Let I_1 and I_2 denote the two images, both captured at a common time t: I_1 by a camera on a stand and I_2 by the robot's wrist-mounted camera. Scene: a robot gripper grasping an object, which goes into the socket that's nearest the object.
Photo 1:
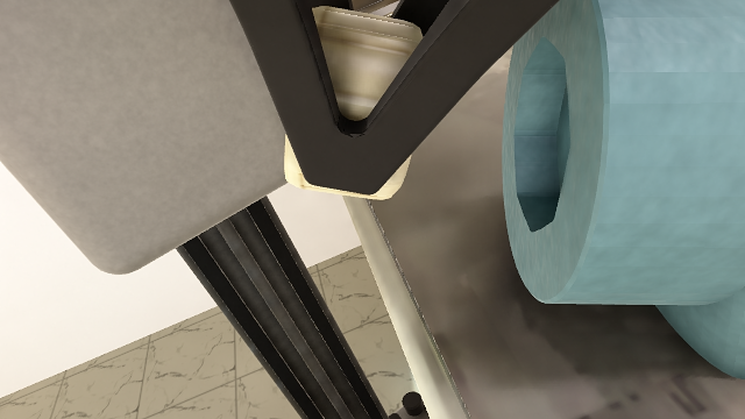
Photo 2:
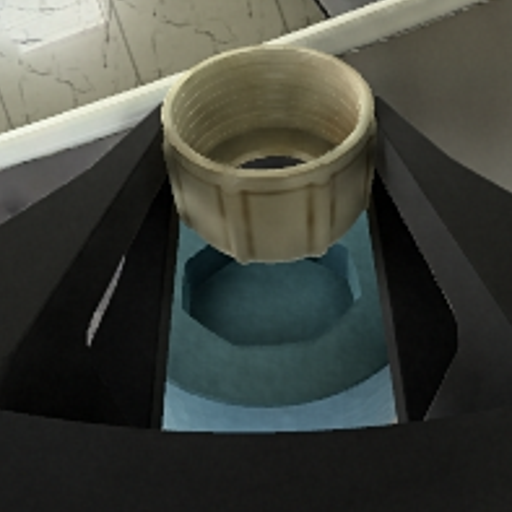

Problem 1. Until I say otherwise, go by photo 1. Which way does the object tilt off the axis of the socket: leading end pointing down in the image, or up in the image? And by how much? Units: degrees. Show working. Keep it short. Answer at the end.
Leading end at (410, 116)
10 mm back along its center line: (366, 109)
If it were straight, that would be at (365, 116)
The difference has a component of 7.3 px up in the image
At about 4.54 px/mm, that's 7.3 / 4.54 = 1.6 mm
Its back end leans asin(1.6 / 10) = 9° that way, so its leading end points down in the image
Answer: 9° down
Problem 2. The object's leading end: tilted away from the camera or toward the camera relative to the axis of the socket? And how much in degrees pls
5° away
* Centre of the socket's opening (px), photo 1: (536, 137)
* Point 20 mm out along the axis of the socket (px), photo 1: (446, 138)
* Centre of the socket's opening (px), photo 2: (269, 279)
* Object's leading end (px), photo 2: (274, 196)
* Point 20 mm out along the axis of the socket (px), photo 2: (264, 215)
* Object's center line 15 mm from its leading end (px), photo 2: (269, 142)
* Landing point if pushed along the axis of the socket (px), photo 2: (280, 291)
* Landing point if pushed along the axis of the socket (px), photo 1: (537, 116)
